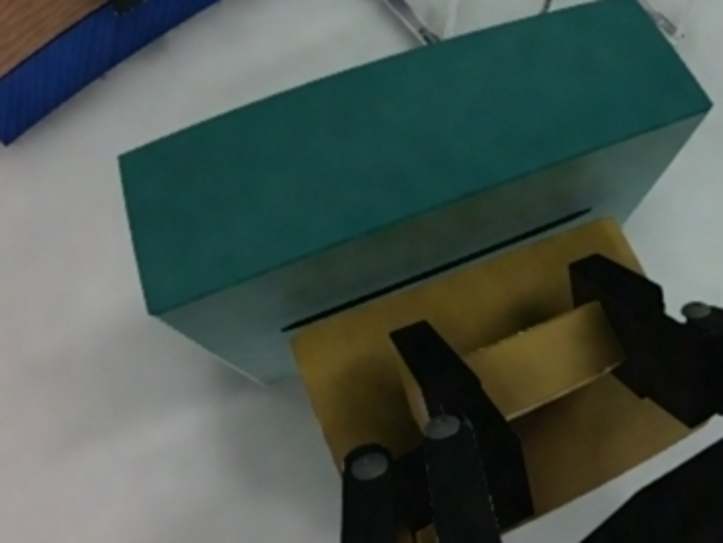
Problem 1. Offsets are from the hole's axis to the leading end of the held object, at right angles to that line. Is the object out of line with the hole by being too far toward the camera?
Yes
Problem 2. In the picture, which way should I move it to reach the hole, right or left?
left
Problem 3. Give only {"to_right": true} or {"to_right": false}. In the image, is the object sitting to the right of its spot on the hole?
{"to_right": true}
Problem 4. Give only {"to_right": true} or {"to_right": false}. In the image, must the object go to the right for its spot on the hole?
{"to_right": false}
